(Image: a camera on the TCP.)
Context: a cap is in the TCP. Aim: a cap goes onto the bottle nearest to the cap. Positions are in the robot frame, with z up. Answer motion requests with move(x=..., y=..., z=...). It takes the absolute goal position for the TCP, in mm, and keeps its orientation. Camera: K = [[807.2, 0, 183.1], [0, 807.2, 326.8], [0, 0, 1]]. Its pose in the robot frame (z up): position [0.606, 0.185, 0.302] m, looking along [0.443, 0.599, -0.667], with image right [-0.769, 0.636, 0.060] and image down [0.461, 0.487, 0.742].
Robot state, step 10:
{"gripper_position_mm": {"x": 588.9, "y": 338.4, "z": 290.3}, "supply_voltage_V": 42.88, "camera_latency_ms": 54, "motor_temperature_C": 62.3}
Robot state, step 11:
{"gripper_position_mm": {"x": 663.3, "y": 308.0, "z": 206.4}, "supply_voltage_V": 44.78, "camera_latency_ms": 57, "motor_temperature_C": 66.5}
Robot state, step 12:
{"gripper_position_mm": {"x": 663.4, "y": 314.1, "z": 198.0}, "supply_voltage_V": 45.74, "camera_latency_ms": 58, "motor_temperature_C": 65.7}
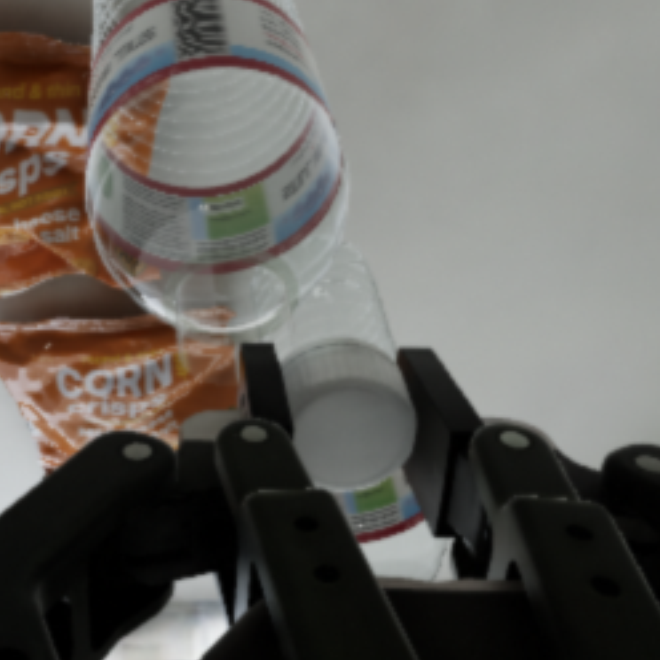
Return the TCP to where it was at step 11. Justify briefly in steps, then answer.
Now at {"x": 663.4, "y": 314.1, "z": 198.0}
Move by {"x": -0.1, "y": -6.1, "z": 8.4}
x: 663.4 - 0.1 = 663.3
y: 314.1 - 6.1 = 308.0
z: 198.0 + 8.4 = 206.4
Final answer: move(x=663.3, y=308.0, z=206.4)
